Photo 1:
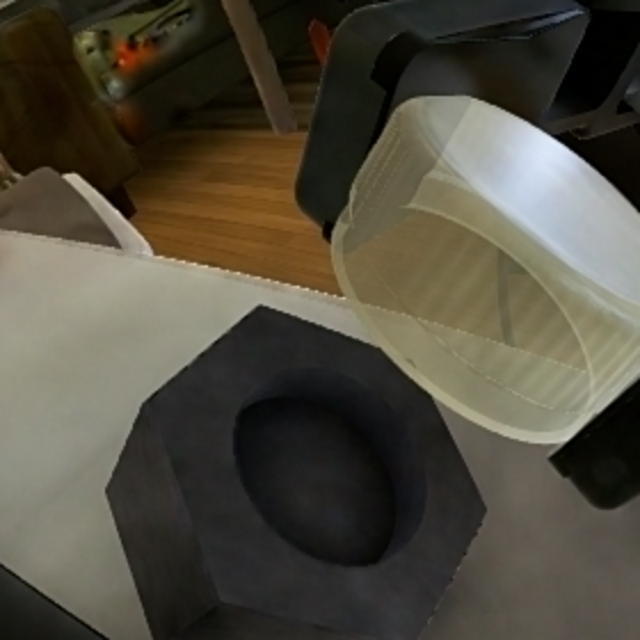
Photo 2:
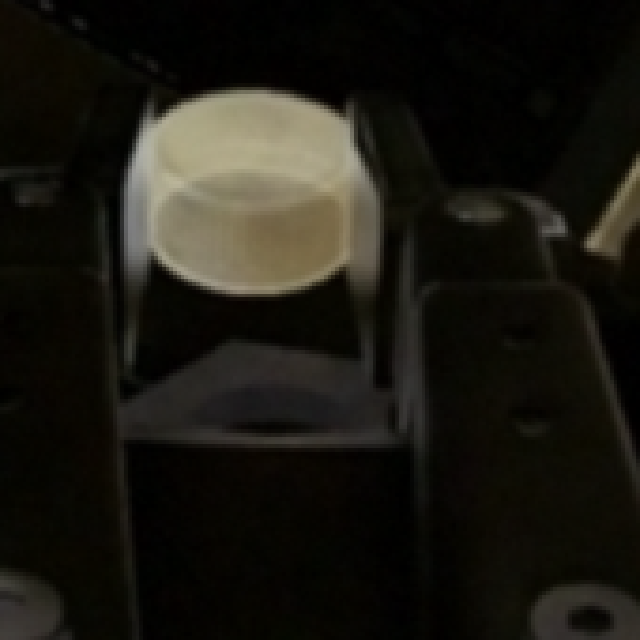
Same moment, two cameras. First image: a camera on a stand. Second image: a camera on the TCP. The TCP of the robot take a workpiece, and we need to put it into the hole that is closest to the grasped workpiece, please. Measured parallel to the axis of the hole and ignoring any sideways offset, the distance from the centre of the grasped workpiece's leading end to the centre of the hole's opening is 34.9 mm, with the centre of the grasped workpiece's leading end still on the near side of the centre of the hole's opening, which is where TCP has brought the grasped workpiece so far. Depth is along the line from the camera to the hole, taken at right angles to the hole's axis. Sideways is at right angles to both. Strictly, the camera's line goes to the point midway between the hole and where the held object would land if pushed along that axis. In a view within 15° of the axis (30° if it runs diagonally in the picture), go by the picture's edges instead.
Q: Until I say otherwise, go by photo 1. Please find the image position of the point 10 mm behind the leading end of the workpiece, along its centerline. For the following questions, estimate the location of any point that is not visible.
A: [540, 217]
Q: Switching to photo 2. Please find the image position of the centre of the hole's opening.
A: [266, 453]
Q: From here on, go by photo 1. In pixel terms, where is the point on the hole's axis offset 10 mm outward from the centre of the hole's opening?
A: [376, 422]
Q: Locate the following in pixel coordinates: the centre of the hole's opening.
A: [336, 460]
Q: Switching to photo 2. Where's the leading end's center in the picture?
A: [251, 226]
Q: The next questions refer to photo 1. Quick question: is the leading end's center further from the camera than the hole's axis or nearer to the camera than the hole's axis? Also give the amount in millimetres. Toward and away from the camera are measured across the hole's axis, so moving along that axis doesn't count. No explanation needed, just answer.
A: Nearer, 7 mm
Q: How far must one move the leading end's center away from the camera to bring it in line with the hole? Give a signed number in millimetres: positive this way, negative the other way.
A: +7
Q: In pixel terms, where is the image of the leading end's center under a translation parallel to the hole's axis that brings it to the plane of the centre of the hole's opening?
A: [301, 484]
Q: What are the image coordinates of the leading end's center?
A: [475, 307]
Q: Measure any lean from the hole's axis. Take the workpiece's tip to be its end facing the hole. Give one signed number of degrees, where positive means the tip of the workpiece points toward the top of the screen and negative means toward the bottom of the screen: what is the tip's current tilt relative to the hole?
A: -5
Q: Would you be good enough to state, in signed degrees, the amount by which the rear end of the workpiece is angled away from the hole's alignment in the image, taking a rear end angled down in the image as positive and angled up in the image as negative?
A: -5°
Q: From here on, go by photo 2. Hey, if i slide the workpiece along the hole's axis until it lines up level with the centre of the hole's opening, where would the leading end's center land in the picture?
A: [267, 419]
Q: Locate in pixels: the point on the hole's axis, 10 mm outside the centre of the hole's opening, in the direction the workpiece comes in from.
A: [262, 403]
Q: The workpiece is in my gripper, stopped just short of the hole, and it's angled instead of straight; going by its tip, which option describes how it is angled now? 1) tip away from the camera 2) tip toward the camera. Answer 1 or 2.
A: 1
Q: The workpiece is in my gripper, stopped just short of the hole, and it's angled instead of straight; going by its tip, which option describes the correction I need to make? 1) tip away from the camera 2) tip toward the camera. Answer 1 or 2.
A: 2
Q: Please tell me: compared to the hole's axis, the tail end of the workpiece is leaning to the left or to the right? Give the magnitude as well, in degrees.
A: Right, 5 deg
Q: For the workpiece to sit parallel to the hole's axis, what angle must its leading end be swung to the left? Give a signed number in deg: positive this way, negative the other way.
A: -5
